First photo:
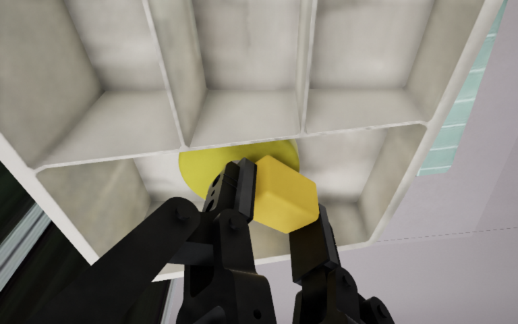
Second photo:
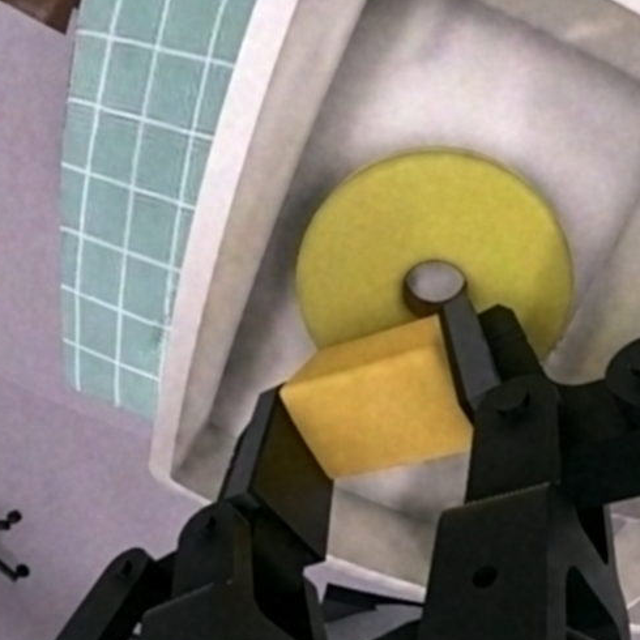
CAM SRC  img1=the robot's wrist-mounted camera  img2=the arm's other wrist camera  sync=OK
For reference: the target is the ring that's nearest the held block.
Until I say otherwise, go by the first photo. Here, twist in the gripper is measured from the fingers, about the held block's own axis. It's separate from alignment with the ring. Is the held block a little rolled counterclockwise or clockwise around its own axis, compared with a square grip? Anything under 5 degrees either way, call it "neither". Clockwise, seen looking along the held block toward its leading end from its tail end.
Clockwise

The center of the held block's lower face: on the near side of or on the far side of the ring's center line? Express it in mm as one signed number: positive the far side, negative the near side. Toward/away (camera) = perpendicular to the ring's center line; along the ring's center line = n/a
-1.6

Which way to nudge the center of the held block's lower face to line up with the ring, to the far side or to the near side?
Far side

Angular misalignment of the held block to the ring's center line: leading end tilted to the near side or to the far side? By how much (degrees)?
10 degrees to the near side

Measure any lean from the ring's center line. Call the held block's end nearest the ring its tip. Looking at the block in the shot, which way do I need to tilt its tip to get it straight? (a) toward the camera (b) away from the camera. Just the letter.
b

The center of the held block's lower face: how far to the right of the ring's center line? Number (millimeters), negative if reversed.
+20.5

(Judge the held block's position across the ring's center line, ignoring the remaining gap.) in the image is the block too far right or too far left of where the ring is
too far right
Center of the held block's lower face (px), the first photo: [277, 178]
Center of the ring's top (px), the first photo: [238, 173]
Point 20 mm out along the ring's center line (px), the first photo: [235, 202]
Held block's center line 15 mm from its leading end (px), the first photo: [277, 203]
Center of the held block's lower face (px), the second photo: [399, 375]
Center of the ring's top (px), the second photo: [434, 296]
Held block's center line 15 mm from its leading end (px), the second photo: [382, 405]
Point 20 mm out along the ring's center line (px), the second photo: [433, 334]
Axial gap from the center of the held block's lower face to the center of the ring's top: 3.8 mm
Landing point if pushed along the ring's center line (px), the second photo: [400, 368]
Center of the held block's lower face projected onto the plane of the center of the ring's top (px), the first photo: [277, 173]

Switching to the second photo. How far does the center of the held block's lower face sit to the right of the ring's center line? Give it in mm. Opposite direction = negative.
-6.4

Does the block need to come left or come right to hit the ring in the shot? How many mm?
Right, 6.4 mm

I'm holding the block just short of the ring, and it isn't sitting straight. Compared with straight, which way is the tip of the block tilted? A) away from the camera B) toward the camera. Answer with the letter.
A
